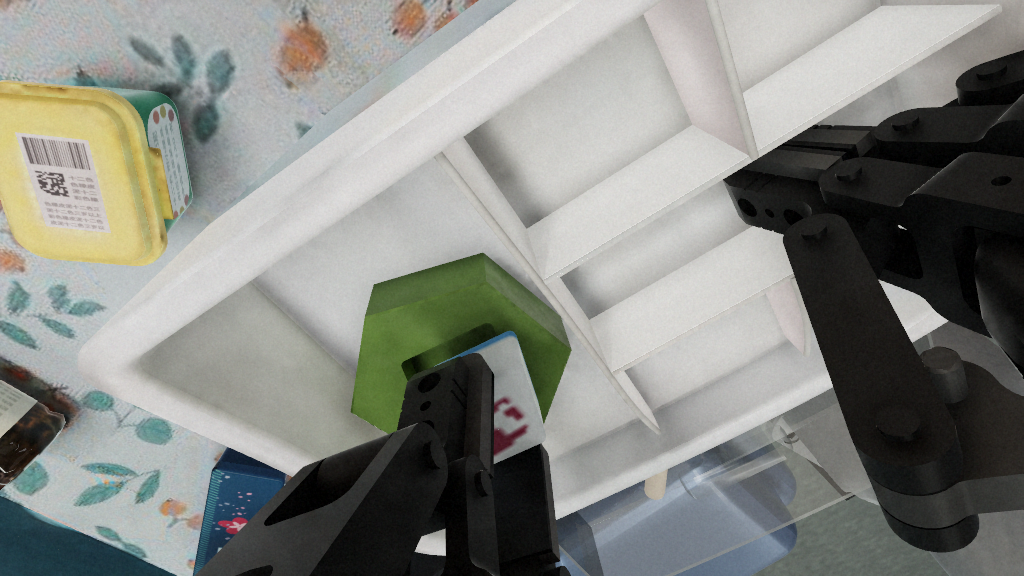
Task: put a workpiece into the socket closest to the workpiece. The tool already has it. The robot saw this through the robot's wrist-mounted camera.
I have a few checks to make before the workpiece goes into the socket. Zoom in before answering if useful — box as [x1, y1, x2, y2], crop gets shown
[330, 240, 590, 500]
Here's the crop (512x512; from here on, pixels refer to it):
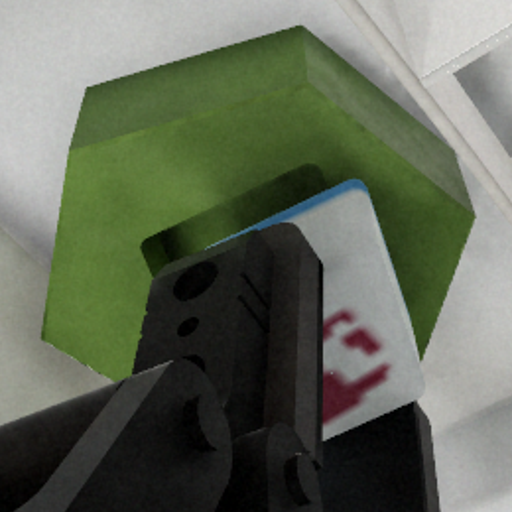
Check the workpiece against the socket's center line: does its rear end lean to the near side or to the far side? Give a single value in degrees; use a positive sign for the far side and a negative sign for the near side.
-0.6
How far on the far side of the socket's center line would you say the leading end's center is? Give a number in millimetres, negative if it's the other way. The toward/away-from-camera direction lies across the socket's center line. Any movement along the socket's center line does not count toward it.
0.4
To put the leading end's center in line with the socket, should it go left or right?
left
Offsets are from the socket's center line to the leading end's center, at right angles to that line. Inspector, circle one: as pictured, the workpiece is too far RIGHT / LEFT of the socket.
Right
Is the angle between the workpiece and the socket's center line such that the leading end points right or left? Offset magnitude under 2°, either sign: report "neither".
neither
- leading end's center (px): [301, 285]
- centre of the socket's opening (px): [255, 280]
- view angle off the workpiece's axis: 39.1°
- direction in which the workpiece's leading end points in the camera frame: [-0.11, -0.48, 0.87]
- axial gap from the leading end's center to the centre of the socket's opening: 1.4 mm
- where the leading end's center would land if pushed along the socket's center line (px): [300, 280]
